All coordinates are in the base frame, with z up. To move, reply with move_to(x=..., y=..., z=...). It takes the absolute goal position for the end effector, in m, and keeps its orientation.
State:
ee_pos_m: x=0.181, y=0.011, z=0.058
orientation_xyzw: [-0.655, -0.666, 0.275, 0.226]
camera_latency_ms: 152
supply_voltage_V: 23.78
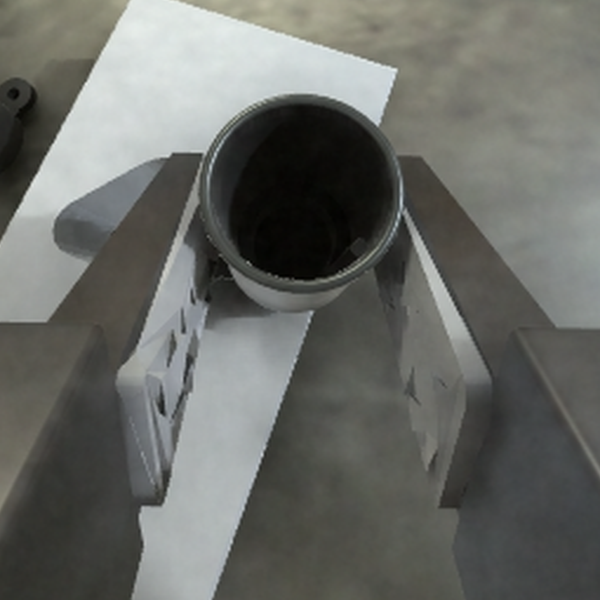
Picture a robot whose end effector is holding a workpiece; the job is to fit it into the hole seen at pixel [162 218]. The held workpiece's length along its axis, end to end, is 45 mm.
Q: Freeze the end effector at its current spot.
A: move_to(x=0.181, y=0.011, z=0.058)
